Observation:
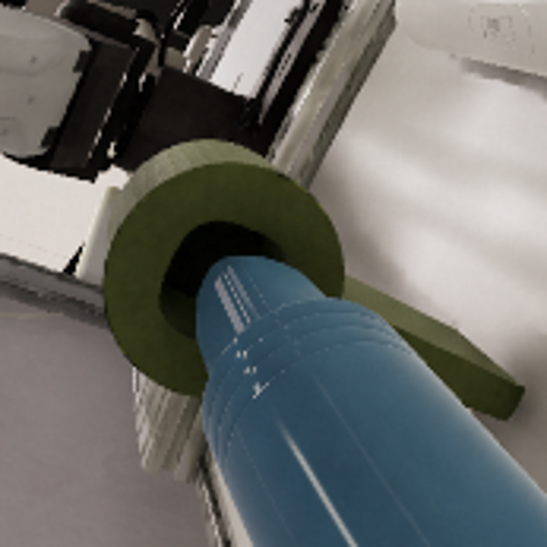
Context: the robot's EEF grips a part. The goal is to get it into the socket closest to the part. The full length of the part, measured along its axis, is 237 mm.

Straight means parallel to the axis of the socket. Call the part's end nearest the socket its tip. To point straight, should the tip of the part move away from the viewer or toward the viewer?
away
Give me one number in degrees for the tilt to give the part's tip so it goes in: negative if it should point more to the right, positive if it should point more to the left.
-2°
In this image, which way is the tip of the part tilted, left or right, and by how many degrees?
Left, 2 degrees
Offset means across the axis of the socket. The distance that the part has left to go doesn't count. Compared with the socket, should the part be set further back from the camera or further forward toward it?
Further forward
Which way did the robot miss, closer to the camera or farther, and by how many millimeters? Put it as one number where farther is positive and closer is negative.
+1 mm
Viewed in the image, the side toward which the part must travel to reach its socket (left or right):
Left
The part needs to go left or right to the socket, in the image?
Left
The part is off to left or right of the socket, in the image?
Right
